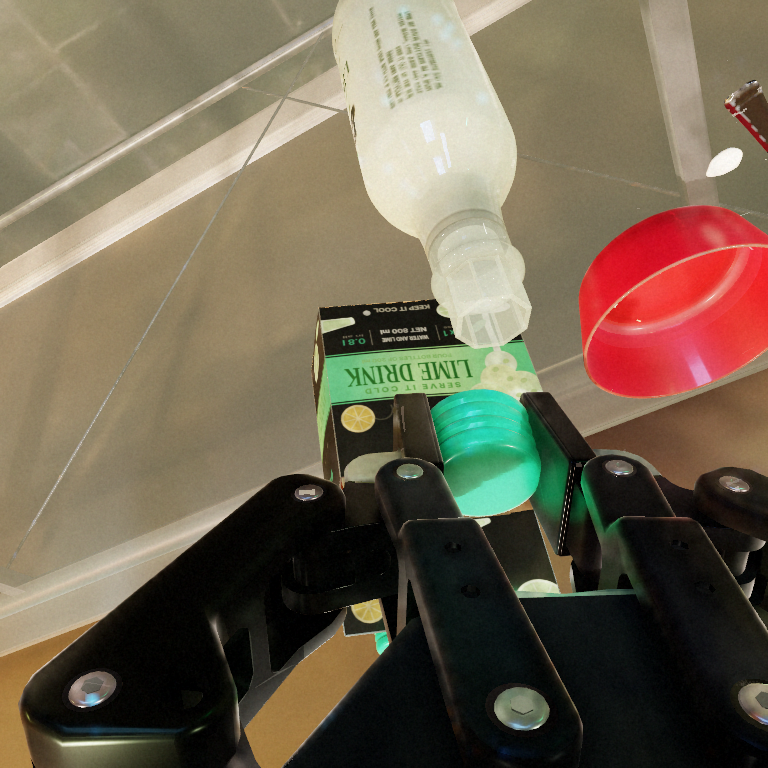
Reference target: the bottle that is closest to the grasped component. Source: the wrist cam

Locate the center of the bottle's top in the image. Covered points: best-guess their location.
[493, 322]
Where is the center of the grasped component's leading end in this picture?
[474, 426]
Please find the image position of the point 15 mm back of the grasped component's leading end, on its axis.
[483, 475]
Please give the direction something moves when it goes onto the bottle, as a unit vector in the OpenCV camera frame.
[-0.15, -0.78, 0.61]
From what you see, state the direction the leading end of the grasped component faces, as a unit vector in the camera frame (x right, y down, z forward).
[-0.04, -0.67, 0.75]
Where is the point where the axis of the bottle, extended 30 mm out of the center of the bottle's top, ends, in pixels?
[525, 418]
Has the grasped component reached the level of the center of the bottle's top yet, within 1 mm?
no
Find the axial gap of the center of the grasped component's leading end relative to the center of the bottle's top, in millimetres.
26.3 mm
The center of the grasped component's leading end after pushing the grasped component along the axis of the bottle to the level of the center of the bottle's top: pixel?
[451, 344]
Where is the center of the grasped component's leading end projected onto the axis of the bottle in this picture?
[520, 405]
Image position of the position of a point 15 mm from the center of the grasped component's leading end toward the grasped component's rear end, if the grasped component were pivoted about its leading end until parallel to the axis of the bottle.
[489, 481]
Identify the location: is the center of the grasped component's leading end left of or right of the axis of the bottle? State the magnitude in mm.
left, 11.7 mm
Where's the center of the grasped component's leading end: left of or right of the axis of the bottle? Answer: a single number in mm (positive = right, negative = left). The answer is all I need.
-11.7
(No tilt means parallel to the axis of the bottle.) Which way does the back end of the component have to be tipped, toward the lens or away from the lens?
Away from the lens
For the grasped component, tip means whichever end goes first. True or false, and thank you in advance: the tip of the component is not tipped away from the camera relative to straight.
False
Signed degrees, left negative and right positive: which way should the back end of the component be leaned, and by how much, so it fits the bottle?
+3°
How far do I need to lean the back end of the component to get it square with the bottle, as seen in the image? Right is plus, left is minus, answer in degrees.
3°
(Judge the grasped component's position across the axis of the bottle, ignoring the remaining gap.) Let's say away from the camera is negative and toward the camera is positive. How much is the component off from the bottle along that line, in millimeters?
-3.3 mm
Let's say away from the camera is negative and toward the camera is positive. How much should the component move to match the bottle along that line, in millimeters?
+3.3 mm
